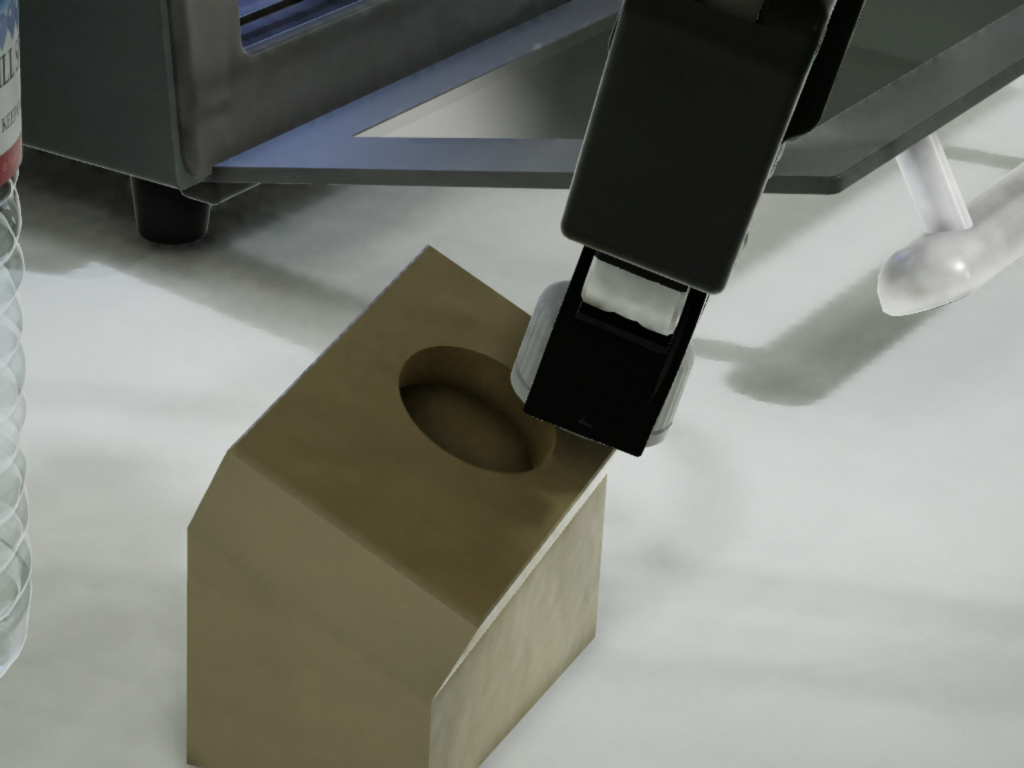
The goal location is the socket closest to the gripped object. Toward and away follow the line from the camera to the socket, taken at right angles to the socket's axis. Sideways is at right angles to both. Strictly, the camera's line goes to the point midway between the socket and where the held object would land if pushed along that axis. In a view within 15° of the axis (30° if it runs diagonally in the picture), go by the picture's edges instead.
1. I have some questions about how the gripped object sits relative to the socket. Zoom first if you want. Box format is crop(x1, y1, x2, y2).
crop(320, 180, 860, 720)
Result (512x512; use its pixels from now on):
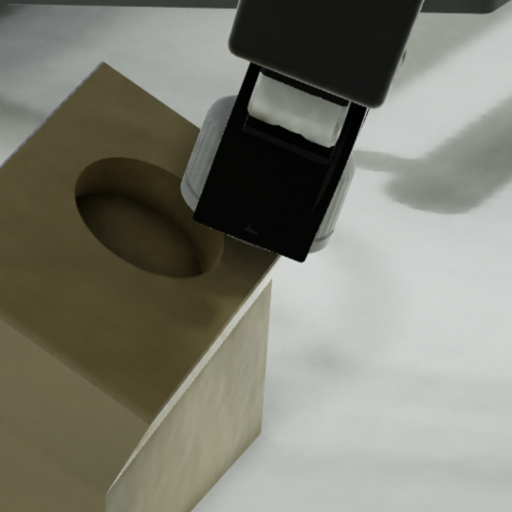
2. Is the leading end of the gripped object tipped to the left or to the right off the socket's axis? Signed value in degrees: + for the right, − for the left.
+10
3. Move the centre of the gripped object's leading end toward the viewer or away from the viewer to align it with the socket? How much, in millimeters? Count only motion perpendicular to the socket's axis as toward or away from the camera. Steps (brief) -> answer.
Leading end at [255, 210], socket at [149, 216]
Gap along the axis ≈ 8.6 mm
Pushed straight in, it lands at [236, 240]
Its miss has a component of 24.8 px away from the viewer
Scale that way ≈ 3.52 px/mm
Offset = 24.8 / 3.52 = 7.0 mm
Answer: 7.0 mm toward
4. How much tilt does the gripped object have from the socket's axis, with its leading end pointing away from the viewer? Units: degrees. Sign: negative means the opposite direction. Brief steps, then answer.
Leading end at [255, 210]
10 mm back along its center line: [273, 164]
If it were straight, that would be at [278, 174]
The difference has a component of 7.3 px away from the viewer
At about 3.44 px/mm, that's 7.3 / 3.44 = 2.1 mm
Its tail end leans asin(2.1 / 10) = 12° that way, so its leading end points toward the viewer
Answer: -12
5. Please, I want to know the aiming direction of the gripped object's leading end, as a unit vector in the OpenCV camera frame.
[-0.31, 0.83, 0.46]
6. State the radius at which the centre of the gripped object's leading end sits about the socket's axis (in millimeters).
17.5
